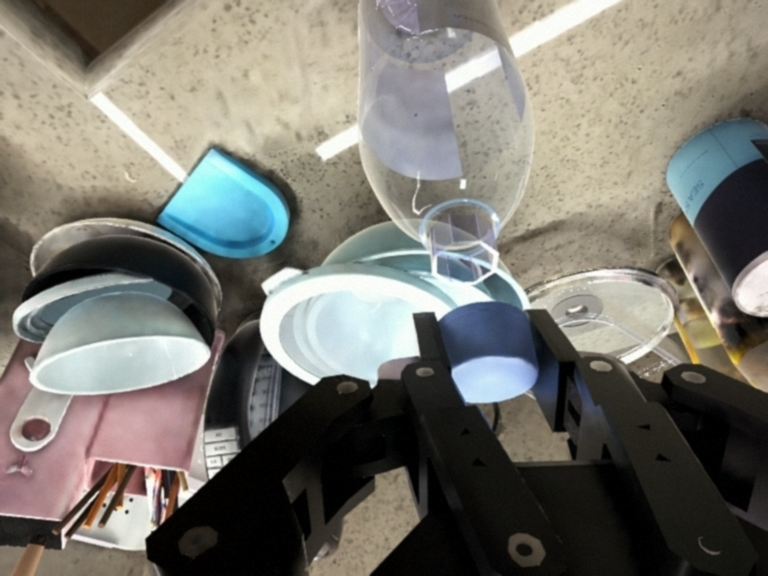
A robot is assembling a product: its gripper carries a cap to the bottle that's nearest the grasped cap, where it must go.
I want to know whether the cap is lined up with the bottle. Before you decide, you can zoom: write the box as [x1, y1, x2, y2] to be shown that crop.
[360, 200, 610, 450]
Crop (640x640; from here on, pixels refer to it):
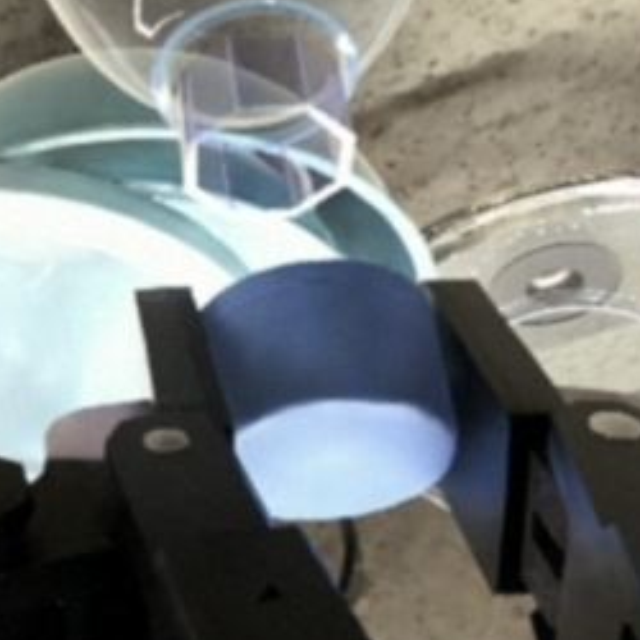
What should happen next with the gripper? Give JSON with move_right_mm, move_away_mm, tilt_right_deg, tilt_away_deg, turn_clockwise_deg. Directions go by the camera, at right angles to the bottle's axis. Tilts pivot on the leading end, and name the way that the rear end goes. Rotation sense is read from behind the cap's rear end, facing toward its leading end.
{"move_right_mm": -1.8, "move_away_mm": 1.6, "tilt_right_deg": 0, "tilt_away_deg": -1, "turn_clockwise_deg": 0}
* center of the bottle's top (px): [268, 164]
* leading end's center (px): [309, 332]
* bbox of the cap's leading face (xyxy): [188, 257, 432, 396]
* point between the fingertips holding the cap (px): [300, 353]
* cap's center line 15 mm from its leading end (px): [326, 437]
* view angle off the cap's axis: 56.1 deg
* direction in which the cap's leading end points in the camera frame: [-0.02, -0.77, 0.63]
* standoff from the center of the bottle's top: 30 mm
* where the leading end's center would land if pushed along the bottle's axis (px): [279, 154]
